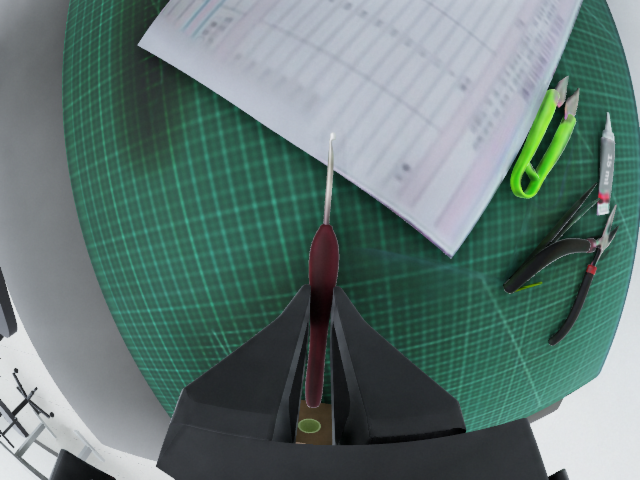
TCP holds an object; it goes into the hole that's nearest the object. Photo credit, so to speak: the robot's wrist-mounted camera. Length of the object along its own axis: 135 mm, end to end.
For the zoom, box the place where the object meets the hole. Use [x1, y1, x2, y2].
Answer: [250, 360, 360, 470]
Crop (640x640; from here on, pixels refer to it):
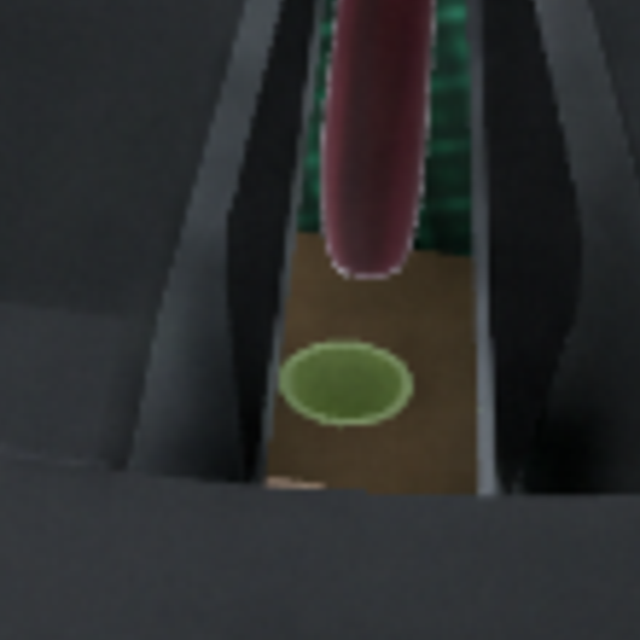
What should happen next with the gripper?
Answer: Move the object 1.5 mm left and 6.9 mm farther from the camera. Then push it straight in.
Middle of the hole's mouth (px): (345, 382)
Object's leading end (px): (366, 266)
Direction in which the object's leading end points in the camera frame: [-0.06, 0.96, 0.26]
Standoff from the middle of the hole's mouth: 29.3 mm
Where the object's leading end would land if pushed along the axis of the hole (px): (357, 432)
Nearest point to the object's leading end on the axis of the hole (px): (352, 213)
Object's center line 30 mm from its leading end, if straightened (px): (378, 41)
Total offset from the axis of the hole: 7.1 mm
